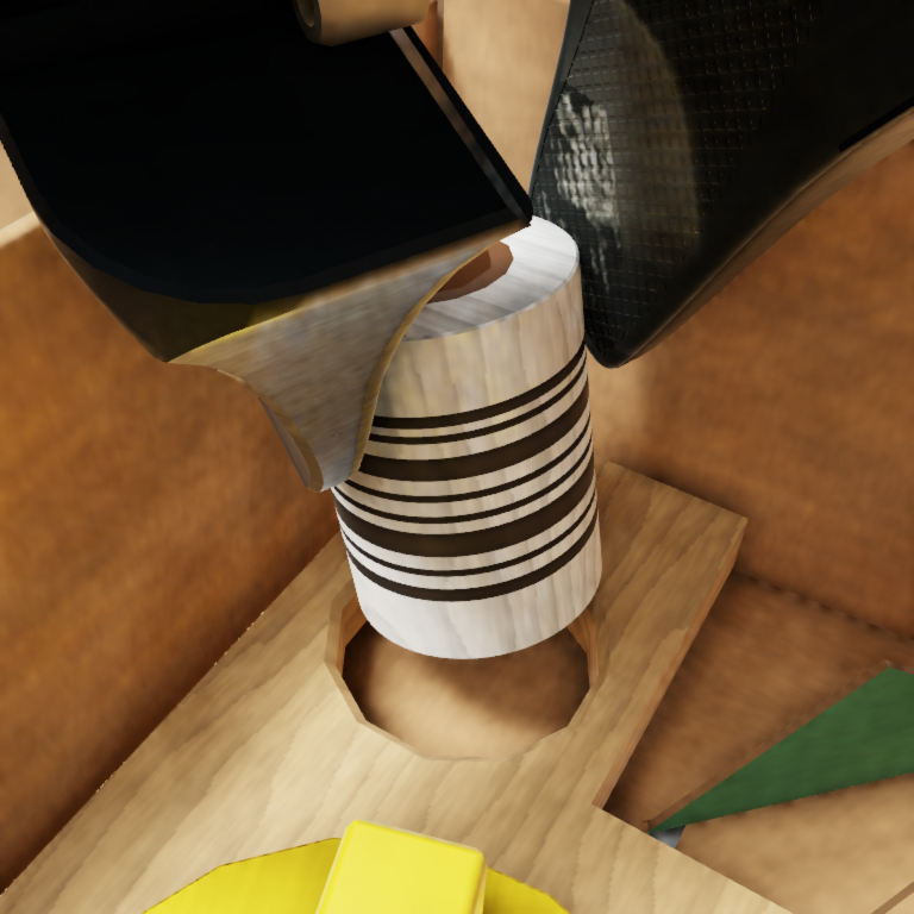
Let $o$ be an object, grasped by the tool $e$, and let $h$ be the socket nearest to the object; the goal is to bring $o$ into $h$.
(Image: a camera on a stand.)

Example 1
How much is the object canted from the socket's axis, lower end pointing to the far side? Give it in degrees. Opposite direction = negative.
-9.1

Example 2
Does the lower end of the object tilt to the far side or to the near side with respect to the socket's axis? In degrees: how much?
9.1° to the near side

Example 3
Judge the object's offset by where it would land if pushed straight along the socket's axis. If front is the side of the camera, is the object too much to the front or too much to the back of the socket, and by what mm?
Too much to the back, 5 mm.

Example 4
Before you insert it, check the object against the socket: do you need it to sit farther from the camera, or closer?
Closer

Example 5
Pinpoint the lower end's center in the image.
(478, 570)

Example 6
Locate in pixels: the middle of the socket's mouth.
(467, 634)

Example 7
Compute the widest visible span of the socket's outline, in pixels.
276

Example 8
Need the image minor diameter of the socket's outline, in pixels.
224

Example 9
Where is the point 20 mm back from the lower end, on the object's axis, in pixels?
(459, 452)

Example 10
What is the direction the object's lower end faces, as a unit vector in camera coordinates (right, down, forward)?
[0.13, 0.82, 0.56]

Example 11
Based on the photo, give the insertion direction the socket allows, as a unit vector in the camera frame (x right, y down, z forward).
[-0.03, 0.72, 0.70]

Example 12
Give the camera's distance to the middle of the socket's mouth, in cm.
15.1 cm

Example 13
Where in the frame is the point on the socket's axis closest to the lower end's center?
(469, 597)

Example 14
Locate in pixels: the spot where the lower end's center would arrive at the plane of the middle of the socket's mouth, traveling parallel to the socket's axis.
(476, 607)
